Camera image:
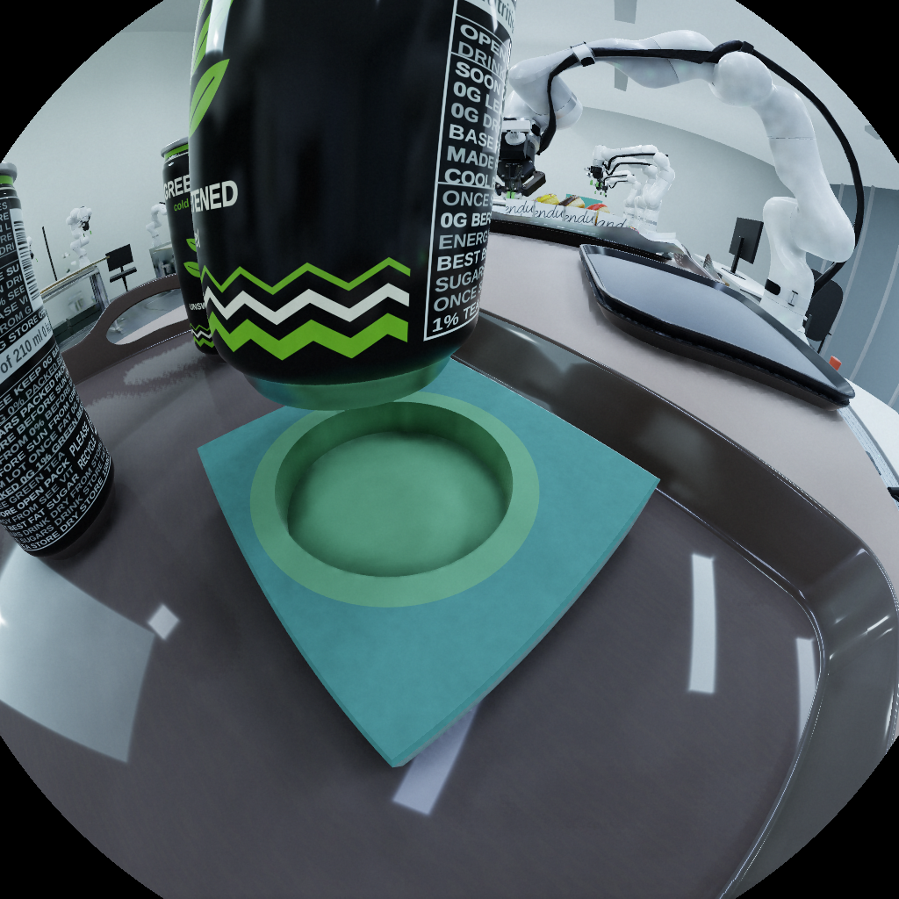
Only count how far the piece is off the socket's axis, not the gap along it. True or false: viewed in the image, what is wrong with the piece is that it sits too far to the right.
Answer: False

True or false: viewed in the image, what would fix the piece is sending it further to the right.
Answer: True

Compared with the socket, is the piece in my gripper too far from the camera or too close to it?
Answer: It's too far from the camera.

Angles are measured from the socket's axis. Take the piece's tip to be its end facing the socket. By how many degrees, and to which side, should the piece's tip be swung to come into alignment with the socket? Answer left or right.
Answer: 2 degrees, right

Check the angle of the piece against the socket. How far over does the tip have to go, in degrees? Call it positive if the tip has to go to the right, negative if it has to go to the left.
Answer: +2°
